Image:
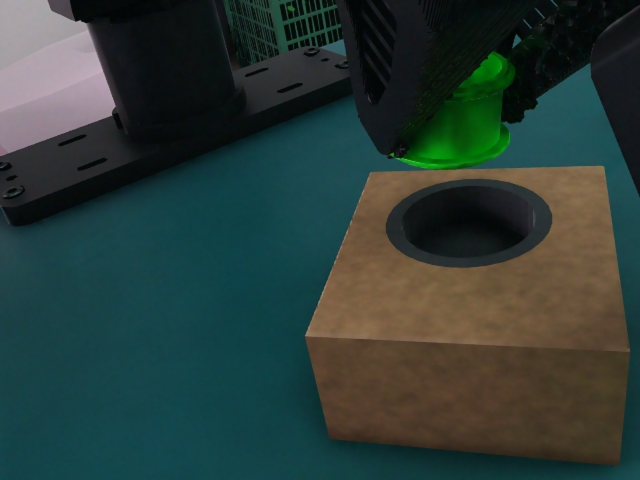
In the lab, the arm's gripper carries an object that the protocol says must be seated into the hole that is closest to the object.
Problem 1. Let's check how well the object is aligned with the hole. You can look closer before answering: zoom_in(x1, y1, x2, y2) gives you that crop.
zoom_in(270, 30, 600, 360)
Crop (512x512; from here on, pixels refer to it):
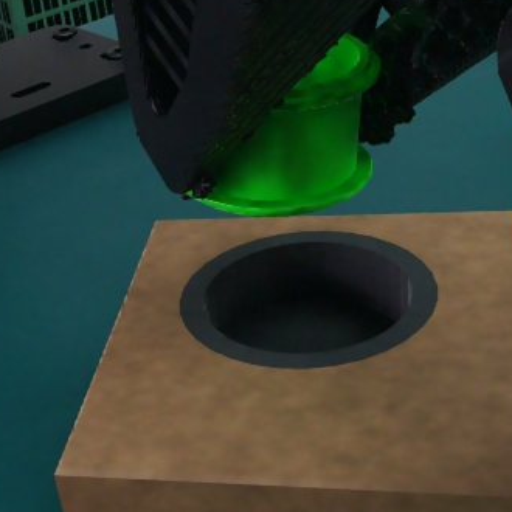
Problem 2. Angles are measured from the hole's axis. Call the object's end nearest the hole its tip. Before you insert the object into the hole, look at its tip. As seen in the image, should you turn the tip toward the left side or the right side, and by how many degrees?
The right side, 6 degrees
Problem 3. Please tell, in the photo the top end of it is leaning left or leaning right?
right
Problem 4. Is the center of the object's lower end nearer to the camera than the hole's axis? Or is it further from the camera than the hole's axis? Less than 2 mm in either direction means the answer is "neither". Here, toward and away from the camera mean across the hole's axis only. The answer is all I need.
further
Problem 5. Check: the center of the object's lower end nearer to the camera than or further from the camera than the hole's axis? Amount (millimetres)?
8 mm further
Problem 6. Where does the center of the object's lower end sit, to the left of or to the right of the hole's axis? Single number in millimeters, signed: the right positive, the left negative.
-5
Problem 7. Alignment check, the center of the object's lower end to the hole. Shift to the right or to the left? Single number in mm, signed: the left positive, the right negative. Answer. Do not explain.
-5
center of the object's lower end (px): (269, 174)
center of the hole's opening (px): (305, 293)
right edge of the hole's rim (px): (411, 285)
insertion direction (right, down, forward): [0.17, 0.82, 0.54]
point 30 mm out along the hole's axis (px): (294, 137)
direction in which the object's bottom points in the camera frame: [0.07, 0.82, 0.56]
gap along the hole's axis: 20 mm
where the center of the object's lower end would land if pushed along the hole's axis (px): (277, 271)
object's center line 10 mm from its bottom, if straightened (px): (264, 121)
